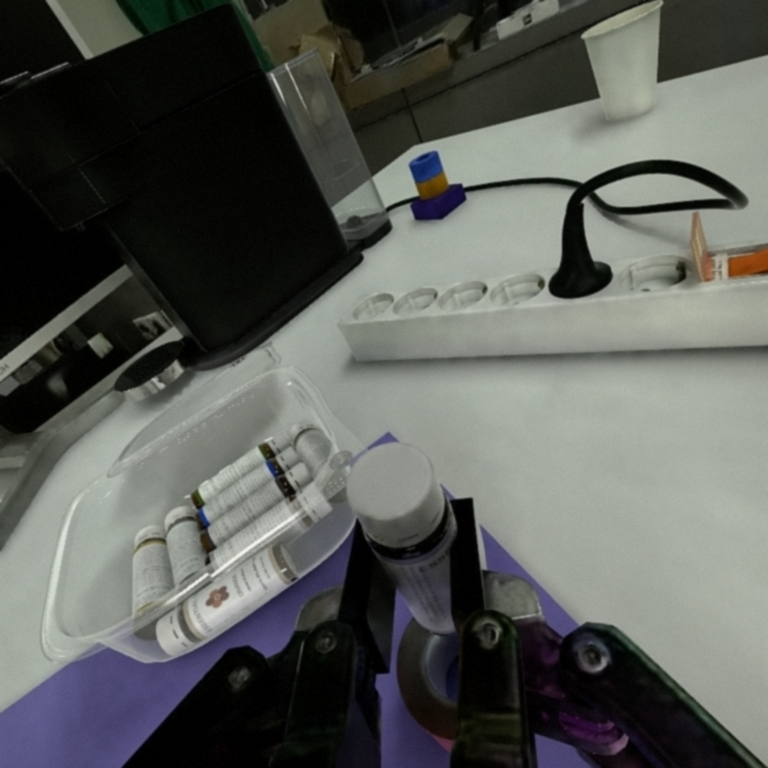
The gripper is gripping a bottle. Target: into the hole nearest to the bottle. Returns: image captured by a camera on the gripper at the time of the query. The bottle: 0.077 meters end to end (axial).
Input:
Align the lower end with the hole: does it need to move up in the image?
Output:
no
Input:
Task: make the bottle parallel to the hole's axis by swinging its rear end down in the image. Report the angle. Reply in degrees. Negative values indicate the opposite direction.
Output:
-7
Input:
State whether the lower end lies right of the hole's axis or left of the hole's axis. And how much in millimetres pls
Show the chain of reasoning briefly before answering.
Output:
Lower end at (445, 600), hole at (459, 659)
Gap along the axis ≈ 35.0 mm
Pushed straight in, it lands at (474, 643)
Its miss has a component of 17.0 px right
Scale that way ≈ 2.56 px/mm
Offset = 17.0 / 2.56 = 6.6 mm
Final answer: right, 6.6 mm
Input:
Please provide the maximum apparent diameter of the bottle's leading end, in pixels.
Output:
70 px
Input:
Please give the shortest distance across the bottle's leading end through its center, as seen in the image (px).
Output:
67 px
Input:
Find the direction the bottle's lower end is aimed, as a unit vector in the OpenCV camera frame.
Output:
[0.26, 0.68, 0.68]
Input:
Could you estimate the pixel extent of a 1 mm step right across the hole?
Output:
2.6
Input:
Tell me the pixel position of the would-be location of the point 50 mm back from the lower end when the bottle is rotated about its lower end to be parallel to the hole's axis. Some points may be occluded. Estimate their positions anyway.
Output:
(389, 516)
